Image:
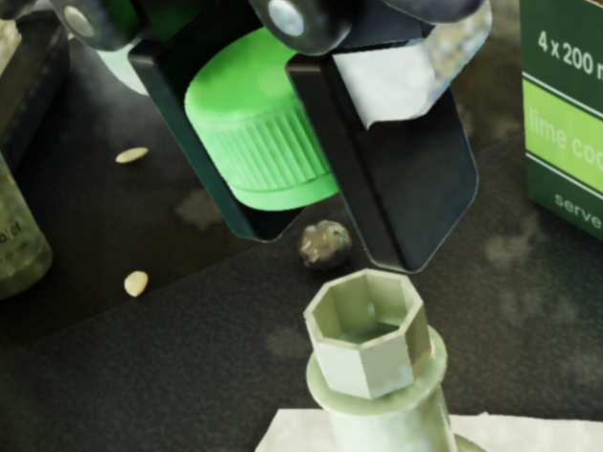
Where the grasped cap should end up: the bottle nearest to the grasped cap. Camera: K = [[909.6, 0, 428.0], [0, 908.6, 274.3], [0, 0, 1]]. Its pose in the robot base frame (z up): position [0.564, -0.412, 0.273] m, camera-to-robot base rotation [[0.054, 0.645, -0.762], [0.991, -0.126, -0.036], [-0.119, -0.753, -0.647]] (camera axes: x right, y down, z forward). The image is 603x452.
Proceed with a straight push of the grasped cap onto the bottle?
Not yet. Swing the grasped cap's top 12 degrees right, pivoting on its lower end. Move the grasped cap 2 mm right and 2 mm to the far side. Then slide it straight on.

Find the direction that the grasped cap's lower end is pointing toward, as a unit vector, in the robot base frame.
[-0.03, 0.20, -0.98]

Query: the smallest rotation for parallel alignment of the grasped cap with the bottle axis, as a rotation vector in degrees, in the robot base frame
[-11, -2, 0]

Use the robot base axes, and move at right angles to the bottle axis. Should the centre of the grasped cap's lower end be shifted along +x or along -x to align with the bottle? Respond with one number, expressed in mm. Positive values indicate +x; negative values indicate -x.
-2

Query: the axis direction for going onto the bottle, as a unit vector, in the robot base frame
[0.00, 0.00, -1.00]

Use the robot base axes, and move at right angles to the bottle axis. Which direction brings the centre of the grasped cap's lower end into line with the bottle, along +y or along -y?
+y

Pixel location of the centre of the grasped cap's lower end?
(311, 152)

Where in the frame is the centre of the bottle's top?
(362, 307)

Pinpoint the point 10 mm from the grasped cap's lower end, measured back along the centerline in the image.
(283, 97)

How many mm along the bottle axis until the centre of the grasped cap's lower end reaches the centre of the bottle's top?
34 mm

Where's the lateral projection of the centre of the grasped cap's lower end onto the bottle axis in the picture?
(324, 143)

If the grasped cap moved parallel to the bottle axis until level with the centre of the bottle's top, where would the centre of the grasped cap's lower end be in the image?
(351, 316)

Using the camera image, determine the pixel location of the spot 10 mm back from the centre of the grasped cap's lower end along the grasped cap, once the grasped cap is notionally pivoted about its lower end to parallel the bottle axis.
(297, 92)
